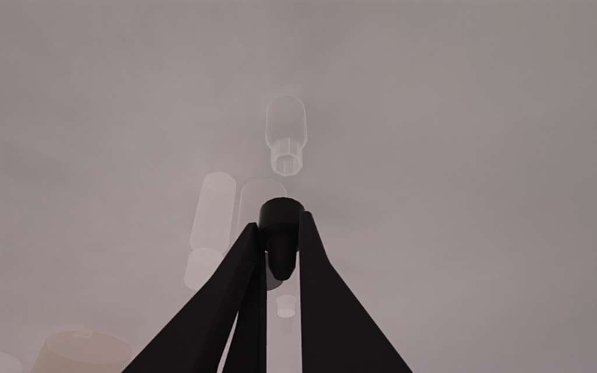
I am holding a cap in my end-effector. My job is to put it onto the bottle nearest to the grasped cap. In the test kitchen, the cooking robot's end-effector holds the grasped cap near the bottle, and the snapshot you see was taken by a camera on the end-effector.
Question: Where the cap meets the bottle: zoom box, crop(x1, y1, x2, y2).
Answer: crop(190, 120, 390, 320)
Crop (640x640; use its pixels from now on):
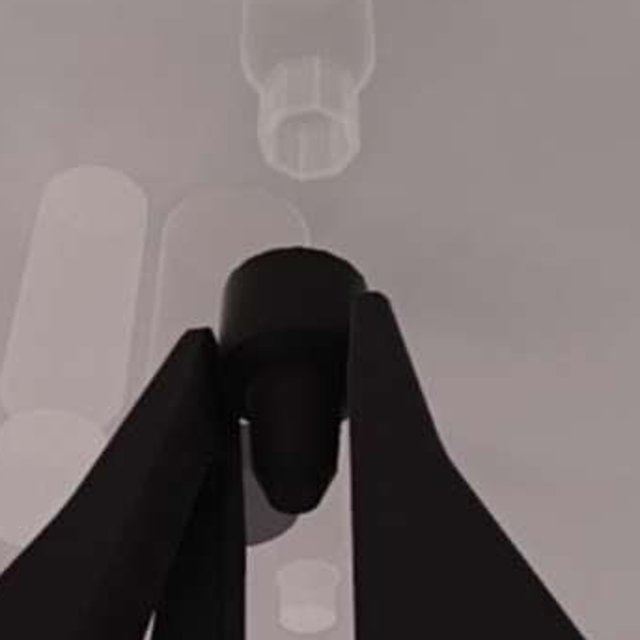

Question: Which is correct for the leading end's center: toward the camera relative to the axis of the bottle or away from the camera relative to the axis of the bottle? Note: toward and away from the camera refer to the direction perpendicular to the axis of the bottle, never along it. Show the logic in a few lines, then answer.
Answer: Leading end at (296, 300), bottle at (308, 143)
Gap along the axis ≈ 24.4 mm
Pushed straight on, it lands at (295, 169)
Its miss has a component of 25.9 px away from the camera
Scale that way ≈ 5.51 px/mm
Offset = 25.9 / 5.51 = 4.7 mm
So: Away

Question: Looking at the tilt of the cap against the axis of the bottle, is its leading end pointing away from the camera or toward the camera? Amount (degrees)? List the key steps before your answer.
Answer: If it were straight, the cap would be seen about 48° from end-on
It's seen about 45° from end-on
Its rear end leans 48 - 45 = 3° toward the camera, so its leading end points away from the camera
So: Away, 3°
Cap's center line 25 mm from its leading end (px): (291, 467)
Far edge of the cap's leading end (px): (297, 351)
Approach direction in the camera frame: [-0.03, -0.69, 0.72]
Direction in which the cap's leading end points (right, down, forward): [-0.01, -0.66, 0.76]
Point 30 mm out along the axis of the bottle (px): (311, 309)
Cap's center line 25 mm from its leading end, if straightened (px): (296, 474)
